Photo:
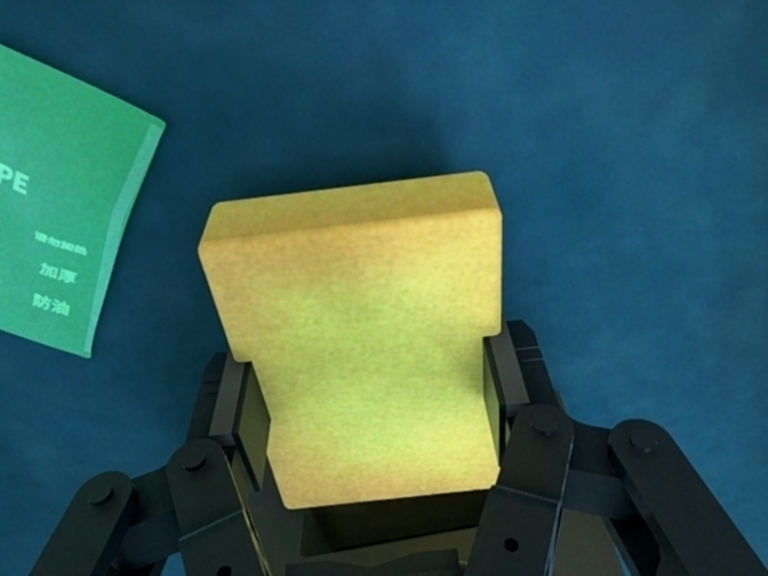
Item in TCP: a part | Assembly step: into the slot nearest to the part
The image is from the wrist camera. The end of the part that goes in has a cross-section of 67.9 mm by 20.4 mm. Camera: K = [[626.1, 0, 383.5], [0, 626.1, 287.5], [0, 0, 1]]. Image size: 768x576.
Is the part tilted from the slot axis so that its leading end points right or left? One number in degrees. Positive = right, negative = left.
-6

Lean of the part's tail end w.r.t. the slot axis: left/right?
right

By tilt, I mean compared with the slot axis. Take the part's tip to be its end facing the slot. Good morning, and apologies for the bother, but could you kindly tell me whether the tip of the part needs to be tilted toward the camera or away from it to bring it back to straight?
Toward

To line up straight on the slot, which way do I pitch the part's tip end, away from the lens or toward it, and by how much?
Toward the lens, 7°

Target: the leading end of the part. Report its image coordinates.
(390, 473)

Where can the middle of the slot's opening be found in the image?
(404, 507)

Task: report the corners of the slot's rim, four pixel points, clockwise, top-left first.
(306, 496), (504, 458), (518, 519), (299, 558)

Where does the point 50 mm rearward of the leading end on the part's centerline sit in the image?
(369, 363)

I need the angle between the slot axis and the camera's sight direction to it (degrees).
39°

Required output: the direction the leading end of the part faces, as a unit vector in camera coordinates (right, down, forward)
[0.12, 0.78, 0.61]

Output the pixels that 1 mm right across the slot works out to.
3.0

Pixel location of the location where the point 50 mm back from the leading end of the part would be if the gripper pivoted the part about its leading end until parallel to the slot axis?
(344, 356)

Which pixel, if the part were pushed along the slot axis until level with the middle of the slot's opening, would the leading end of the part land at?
(403, 507)
